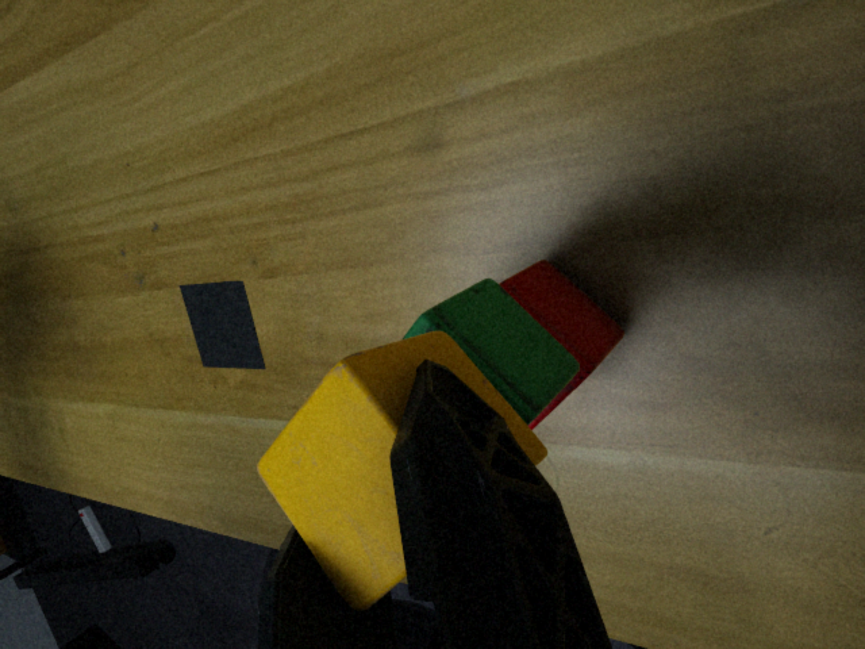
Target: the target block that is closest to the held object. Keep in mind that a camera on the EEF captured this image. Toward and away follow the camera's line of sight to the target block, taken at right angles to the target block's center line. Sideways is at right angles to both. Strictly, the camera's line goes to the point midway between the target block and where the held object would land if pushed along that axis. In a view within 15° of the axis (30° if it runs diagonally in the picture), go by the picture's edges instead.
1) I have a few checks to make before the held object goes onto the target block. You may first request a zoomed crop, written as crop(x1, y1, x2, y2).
crop(290, 190, 680, 580)
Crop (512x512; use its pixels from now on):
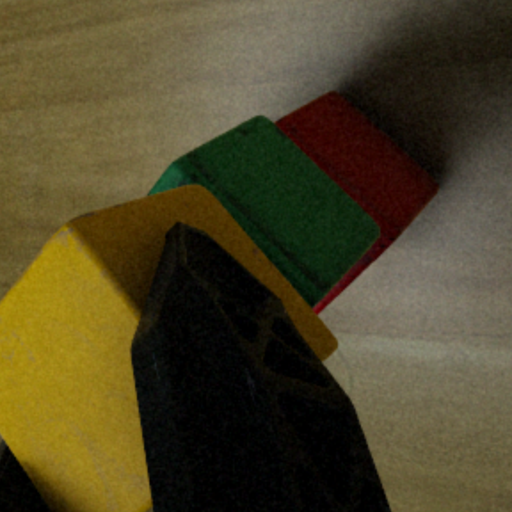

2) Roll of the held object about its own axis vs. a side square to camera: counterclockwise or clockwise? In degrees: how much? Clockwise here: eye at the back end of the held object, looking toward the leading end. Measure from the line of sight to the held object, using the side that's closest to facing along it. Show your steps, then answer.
Across its leading end, its midline runs from (145, 243) to (274, 403)
Square to the camera, that would run from (158, 231) to (258, 413)
So it's rolled about 12° counterclockwise
Answer: Counterclockwise, 12°

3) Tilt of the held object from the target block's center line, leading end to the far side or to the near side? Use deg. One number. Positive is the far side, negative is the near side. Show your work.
If it were straight, the held object would be seen about 43° from end-on
It's seen about 36° from end-on
Its back end leans 43 - 36 = 7° to the near side, so its leading end points to the far side
Answer: 7

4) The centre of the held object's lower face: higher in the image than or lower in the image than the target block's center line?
Lower

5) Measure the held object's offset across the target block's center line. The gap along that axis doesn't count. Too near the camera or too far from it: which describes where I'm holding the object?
Too near the camera.

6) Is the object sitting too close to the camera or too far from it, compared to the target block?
Too close

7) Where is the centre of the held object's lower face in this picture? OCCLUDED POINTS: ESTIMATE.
(207, 320)

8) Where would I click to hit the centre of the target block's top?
(190, 289)

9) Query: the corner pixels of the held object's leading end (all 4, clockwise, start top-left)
(202, 177), (345, 343), (211, 456), (93, 301)

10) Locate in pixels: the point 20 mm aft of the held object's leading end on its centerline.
(149, 353)

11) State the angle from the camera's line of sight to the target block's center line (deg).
42°

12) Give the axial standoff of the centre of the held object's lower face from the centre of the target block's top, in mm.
7.5 mm

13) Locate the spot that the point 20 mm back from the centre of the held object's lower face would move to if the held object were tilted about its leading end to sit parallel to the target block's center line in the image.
(149, 371)

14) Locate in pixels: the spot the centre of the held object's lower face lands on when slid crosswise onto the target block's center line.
(170, 304)

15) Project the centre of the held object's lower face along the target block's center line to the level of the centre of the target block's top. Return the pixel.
(226, 304)
